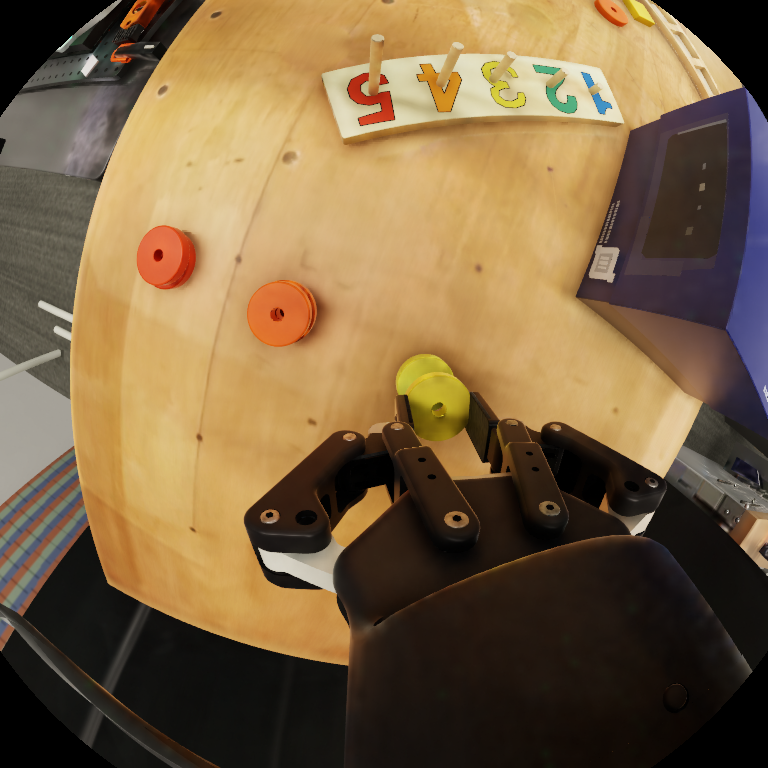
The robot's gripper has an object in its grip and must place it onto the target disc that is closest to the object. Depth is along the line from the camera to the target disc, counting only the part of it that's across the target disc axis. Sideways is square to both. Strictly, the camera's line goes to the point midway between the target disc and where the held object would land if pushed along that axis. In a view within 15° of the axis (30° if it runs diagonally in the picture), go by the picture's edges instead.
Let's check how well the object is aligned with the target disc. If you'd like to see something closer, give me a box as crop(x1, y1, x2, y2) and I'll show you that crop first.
crop(340, 340, 470, 470)
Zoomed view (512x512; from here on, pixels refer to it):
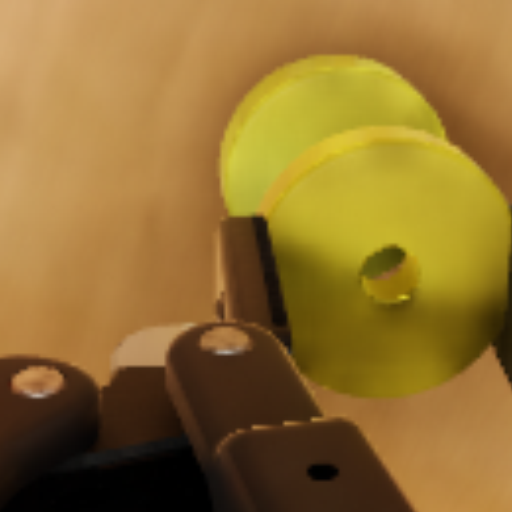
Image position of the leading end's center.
[378, 253]
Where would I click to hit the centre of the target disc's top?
[340, 180]
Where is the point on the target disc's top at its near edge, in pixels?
[283, 83]
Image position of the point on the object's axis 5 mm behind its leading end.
[384, 264]
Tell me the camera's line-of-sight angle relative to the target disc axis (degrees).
22°
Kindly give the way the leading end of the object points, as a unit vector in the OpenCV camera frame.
[-0.01, -0.24, 0.97]
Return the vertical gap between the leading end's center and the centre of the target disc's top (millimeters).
21.7 mm
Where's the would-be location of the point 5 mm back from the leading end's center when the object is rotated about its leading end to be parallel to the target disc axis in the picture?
[386, 267]
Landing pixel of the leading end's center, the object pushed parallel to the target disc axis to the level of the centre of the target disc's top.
[348, 201]
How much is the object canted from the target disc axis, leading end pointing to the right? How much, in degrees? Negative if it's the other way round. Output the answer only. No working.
0
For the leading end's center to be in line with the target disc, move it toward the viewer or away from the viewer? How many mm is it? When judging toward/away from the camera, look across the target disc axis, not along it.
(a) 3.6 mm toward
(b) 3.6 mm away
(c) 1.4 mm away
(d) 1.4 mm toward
a
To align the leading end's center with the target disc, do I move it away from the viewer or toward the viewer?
Toward
